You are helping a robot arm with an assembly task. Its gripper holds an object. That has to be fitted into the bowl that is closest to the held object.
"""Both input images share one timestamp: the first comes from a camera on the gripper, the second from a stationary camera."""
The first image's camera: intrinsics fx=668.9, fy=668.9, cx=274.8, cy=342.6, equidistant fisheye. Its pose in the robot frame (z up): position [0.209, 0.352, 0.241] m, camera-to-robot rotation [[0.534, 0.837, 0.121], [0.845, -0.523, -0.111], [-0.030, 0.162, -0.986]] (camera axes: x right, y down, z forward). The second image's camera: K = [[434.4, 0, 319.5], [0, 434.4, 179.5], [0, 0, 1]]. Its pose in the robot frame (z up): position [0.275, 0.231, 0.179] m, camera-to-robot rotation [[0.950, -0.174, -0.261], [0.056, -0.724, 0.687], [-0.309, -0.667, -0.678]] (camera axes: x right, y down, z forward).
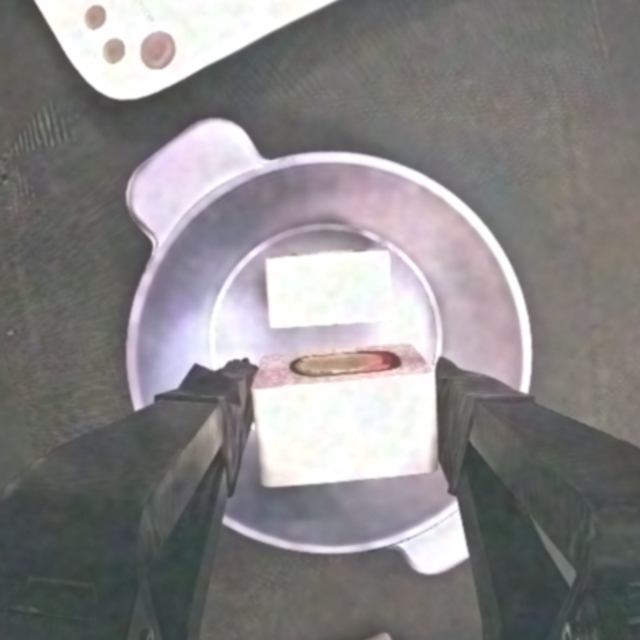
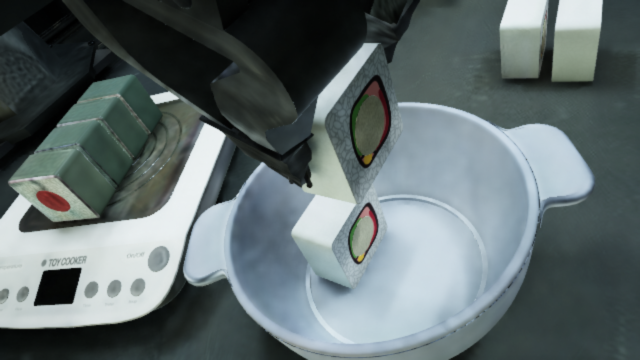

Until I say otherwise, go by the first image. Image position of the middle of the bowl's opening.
(334, 364)

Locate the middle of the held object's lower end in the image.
(339, 389)

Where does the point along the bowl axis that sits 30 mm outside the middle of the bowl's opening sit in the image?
(341, 389)

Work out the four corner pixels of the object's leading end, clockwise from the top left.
(262, 354), (409, 342), (414, 423), (270, 435)

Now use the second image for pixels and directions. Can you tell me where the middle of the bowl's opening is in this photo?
(365, 199)

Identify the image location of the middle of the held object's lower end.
(356, 161)

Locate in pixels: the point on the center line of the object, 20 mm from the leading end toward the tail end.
(340, 117)

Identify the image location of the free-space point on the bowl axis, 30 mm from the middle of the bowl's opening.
(344, 142)

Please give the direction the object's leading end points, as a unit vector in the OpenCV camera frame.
[0.31, 0.66, 0.68]

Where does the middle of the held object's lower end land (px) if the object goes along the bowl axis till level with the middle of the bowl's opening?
(370, 200)

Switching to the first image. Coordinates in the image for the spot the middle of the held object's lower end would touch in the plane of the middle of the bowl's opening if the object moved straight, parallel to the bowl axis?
(334, 372)

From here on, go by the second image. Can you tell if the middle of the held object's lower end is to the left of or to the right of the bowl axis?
Right

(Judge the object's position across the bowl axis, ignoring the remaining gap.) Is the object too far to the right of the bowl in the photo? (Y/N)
Y

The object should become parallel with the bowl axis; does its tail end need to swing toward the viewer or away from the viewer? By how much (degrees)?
0 degrees

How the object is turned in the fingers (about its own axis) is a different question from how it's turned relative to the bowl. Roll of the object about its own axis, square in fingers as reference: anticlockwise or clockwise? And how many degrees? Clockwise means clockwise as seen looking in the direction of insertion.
6 degrees anticlockwise

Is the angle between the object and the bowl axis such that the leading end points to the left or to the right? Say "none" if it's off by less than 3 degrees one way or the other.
none

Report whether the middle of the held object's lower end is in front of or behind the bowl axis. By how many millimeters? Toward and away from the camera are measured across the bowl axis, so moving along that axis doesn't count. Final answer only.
1 mm in front

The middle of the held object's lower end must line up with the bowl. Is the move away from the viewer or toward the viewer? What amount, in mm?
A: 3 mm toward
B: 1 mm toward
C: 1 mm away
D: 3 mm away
C

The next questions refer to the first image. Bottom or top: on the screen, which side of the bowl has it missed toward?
bottom

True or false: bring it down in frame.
False
